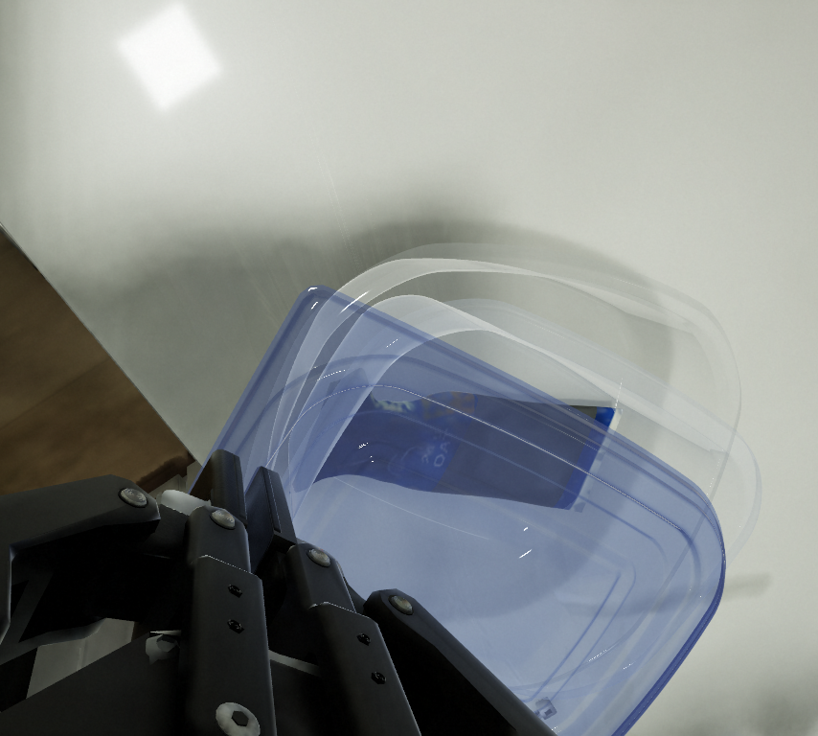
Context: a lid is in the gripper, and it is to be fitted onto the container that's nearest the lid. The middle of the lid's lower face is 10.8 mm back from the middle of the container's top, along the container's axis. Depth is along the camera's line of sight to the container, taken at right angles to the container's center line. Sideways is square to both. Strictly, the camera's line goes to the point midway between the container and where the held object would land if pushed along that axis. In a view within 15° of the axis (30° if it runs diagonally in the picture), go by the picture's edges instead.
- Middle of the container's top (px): (530, 532)
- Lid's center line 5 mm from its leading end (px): (459, 595)
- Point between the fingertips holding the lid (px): (229, 494)
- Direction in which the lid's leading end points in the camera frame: [-0.13, -0.31, 0.94]
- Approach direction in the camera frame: [-0.19, -0.38, 0.90]
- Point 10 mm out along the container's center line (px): (545, 552)
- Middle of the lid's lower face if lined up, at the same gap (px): (546, 553)
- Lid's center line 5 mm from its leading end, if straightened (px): (460, 596)
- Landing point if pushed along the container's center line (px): (441, 561)
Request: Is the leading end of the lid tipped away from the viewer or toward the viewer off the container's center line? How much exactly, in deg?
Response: Away, 6°
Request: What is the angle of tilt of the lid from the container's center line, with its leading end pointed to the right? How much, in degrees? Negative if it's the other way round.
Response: 1
